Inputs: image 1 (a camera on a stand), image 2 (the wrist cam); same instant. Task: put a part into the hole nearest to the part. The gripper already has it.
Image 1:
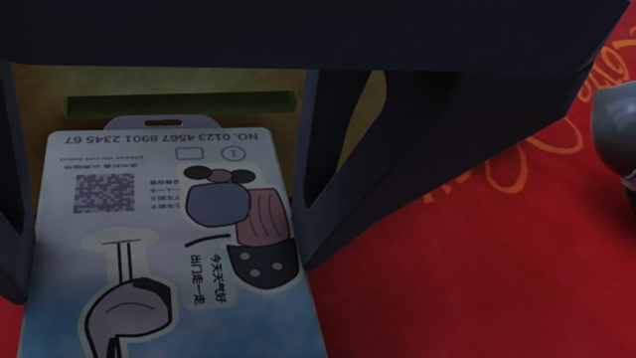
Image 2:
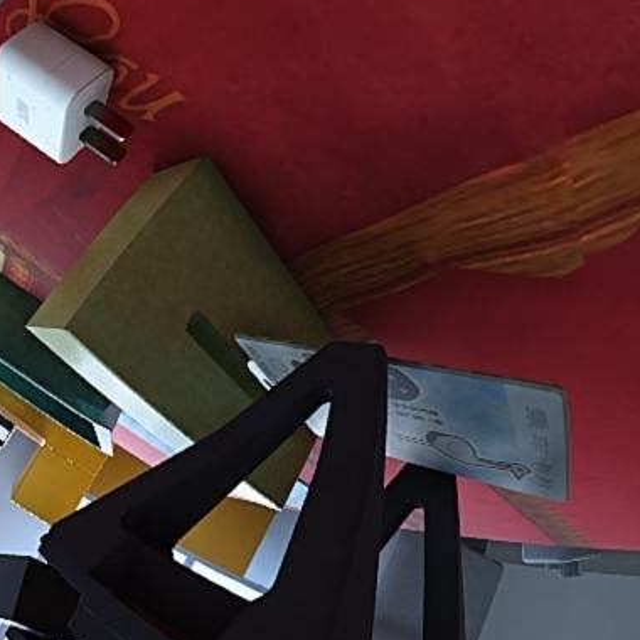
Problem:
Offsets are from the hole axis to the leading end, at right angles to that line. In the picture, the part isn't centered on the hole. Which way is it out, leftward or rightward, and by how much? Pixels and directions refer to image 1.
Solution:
Leftward, 6.1 mm
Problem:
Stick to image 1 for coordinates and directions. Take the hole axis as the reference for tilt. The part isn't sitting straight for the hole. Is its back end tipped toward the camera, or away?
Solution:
Toward
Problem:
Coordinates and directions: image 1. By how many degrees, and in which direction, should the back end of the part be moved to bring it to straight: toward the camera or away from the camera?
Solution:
4°, away from the camera
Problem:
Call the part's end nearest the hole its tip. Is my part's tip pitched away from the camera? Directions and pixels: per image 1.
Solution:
Yes.
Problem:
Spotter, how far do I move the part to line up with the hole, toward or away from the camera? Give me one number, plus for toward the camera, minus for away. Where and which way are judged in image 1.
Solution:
+2.2 mm
